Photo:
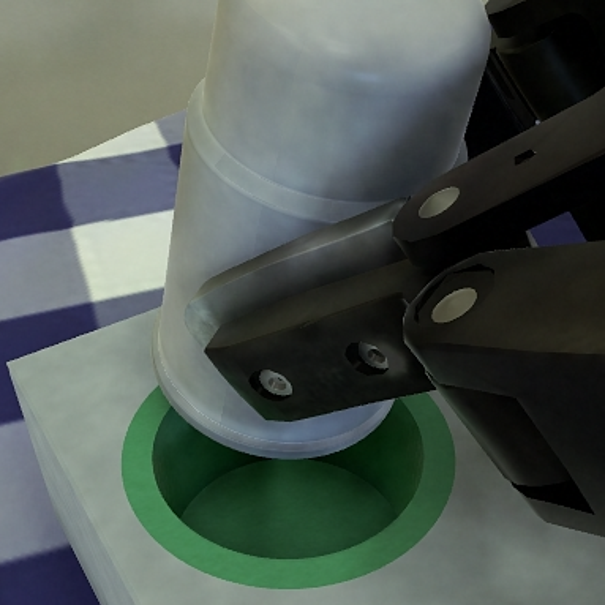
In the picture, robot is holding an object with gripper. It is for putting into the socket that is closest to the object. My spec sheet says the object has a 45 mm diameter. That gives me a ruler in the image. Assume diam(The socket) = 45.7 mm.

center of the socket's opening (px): (287, 445)
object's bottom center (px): (276, 354)
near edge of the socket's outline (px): (290, 559)
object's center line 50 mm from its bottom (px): (332, 116)
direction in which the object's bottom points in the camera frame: [-0.15, 0.62, 0.77]
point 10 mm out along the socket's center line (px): (287, 403)
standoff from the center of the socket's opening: 5.0 mm
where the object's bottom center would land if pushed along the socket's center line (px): (277, 375)
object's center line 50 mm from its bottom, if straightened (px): (270, 86)

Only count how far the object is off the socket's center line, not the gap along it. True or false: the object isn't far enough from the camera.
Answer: False

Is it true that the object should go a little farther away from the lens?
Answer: No

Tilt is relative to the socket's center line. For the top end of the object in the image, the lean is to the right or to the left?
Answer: right

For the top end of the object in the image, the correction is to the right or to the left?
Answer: left

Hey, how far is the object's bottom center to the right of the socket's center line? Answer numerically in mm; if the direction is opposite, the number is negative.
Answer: -1.6

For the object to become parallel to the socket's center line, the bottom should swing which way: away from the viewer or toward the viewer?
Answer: toward

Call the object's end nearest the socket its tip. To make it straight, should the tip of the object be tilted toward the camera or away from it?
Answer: The tip should be tilted 8° toward the camera.
